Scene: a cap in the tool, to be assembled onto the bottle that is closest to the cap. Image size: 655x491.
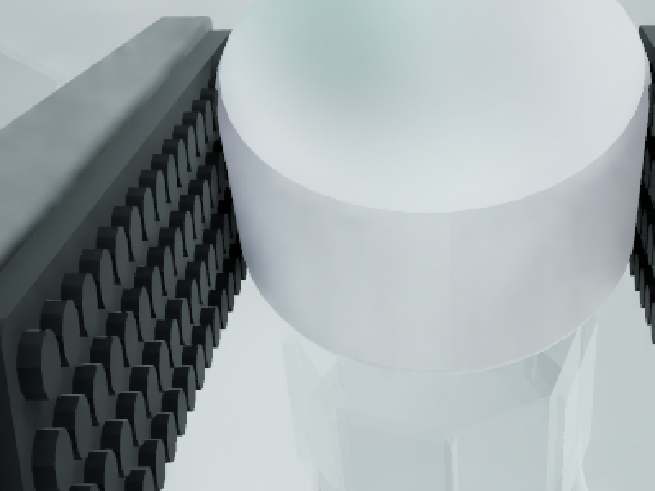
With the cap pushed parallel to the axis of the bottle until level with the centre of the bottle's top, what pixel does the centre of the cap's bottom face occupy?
[440, 311]
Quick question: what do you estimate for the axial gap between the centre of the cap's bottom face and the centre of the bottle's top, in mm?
8.6 mm
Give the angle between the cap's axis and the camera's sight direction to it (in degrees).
45 degrees
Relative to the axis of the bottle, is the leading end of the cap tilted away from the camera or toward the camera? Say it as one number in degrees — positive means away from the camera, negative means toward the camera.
7
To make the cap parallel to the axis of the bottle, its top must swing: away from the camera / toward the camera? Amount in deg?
away, 7 degrees
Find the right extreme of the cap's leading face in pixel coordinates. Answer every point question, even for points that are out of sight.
[629, 229]
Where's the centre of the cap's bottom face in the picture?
[437, 235]
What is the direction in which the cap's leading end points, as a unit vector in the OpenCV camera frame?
[0.01, 0.59, 0.81]
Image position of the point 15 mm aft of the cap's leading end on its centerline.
[433, 97]
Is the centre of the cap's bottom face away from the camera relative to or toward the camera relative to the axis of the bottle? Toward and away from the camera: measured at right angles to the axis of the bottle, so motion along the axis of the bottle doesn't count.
away
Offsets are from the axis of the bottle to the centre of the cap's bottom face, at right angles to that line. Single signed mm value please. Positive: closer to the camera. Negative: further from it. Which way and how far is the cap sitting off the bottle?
-2.7
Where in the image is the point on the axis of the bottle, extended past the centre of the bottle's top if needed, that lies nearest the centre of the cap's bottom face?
[436, 255]
